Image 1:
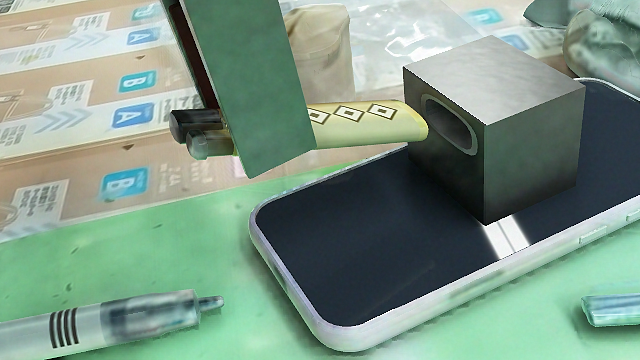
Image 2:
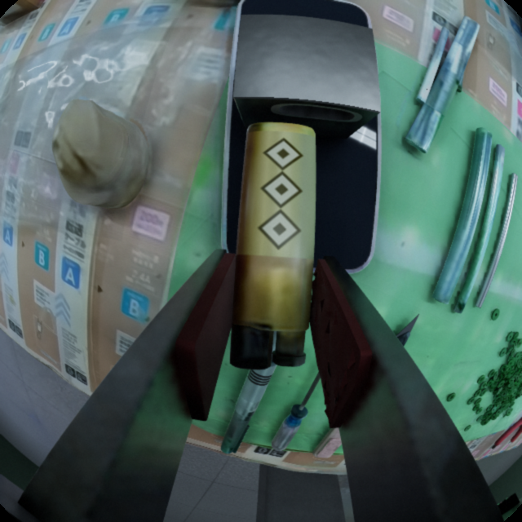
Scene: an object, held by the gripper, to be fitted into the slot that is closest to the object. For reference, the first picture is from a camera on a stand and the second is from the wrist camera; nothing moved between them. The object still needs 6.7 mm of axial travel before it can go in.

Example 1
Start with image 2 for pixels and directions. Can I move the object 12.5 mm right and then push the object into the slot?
Not yet. Swing the object's back end 17° to the far side, pivoting on its leading end. Then make that move, and push it straight in.
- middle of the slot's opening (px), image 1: [447, 123]
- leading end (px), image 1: [410, 119]
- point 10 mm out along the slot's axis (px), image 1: [422, 133]
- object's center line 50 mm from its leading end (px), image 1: [276, 128]
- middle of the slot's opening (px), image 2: [317, 112]
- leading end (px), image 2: [281, 128]
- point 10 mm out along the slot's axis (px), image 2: [316, 138]
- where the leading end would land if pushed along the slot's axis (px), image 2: [282, 111]
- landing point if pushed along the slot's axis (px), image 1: [427, 112]

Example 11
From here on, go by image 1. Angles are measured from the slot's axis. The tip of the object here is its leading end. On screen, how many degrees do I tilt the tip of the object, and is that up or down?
14°, up
